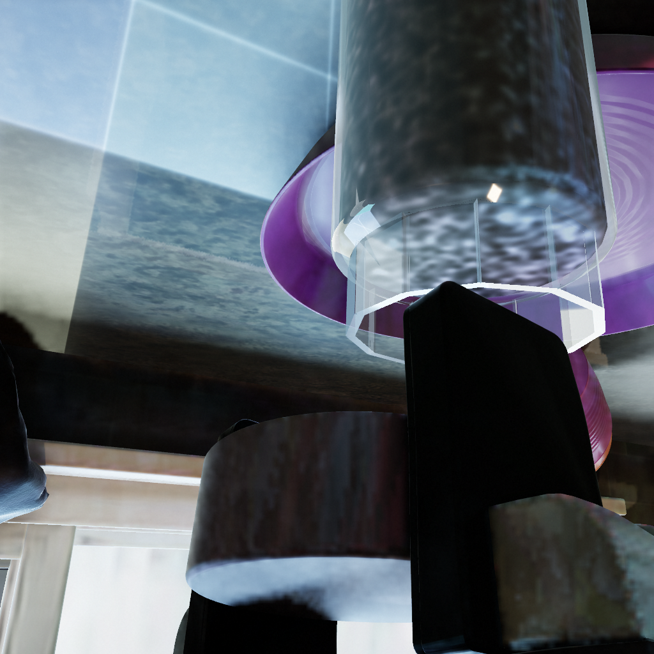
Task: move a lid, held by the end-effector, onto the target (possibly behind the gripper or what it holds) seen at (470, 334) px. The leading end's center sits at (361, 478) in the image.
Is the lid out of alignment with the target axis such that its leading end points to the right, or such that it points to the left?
left
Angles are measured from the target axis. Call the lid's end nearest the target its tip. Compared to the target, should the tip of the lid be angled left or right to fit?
Right.
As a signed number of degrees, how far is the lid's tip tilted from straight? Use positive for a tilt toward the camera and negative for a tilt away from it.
-14°
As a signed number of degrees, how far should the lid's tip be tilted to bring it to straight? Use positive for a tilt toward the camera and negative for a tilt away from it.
+14°
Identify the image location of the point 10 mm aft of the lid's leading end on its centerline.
(360, 555)
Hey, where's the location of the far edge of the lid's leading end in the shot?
(373, 523)
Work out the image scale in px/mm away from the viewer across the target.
2.3
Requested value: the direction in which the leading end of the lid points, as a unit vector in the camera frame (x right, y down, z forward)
[0.04, -0.83, 0.55]
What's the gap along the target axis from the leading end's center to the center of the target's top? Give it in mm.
21.3 mm
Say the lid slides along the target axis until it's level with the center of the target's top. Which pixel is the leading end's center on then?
(364, 332)
